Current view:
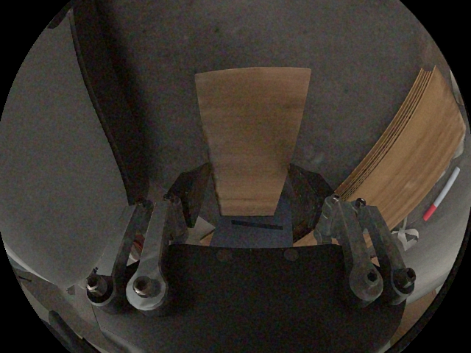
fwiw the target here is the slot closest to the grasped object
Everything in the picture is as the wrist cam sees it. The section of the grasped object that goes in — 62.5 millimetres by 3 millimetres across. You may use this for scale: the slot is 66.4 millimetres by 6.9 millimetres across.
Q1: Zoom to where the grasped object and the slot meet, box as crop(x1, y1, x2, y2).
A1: crop(130, 10, 380, 260)
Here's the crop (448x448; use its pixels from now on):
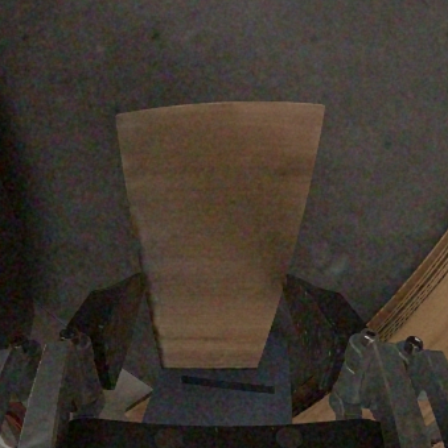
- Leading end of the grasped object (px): (209, 367)
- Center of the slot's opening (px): (227, 385)
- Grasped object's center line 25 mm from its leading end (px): (210, 347)
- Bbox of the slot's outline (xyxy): [179, 375, 274, 393]
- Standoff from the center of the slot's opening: 17.5 mm
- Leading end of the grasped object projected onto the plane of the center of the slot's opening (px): (208, 384)
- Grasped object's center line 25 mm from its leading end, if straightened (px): (210, 339)
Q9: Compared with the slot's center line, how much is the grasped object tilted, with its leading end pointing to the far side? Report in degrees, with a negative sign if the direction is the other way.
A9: +14
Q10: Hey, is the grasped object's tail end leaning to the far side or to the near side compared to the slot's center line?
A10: Near side
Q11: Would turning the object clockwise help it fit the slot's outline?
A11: Yes.
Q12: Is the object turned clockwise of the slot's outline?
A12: No.
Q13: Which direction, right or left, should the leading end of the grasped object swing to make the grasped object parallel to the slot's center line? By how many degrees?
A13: Right, 1°
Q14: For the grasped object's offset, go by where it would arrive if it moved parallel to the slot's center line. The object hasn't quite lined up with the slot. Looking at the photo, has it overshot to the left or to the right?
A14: It has overshot to the left.
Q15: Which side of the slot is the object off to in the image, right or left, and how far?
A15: Left, 13.3 mm
